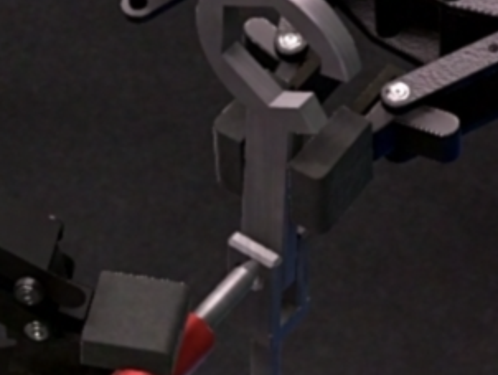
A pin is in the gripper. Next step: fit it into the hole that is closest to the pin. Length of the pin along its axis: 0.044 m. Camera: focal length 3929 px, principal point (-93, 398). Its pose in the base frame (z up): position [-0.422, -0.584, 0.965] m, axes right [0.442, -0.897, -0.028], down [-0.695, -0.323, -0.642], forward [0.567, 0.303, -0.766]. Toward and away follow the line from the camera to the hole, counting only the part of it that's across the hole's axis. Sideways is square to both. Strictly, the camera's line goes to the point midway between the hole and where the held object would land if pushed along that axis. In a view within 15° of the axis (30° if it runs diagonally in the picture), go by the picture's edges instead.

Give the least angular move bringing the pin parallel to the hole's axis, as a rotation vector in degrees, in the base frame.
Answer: [-1, -3, -3]
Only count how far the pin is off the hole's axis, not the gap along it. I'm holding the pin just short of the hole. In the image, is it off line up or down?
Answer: up
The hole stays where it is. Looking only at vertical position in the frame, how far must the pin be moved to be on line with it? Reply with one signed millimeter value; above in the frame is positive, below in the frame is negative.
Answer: -0.6 mm
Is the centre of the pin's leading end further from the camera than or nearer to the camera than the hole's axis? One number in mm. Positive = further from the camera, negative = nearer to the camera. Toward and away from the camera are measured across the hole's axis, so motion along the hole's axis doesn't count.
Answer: -7.8
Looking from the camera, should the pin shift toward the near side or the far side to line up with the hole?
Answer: Far side
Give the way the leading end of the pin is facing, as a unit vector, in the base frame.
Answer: [0.98, -0.19, -0.02]
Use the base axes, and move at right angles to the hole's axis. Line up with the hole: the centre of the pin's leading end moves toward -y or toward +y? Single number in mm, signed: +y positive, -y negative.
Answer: 2.8
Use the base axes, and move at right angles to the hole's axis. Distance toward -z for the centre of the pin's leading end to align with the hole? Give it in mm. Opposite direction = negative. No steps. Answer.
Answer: 7.3
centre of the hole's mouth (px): (249, 275)
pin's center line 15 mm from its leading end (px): (213, 309)
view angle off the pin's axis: 54 degrees
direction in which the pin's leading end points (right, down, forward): [0.61, -0.61, 0.51]
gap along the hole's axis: 2.0 mm
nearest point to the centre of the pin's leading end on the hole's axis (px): (243, 281)
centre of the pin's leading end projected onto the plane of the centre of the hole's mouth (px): (262, 258)
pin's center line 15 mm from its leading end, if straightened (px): (209, 310)
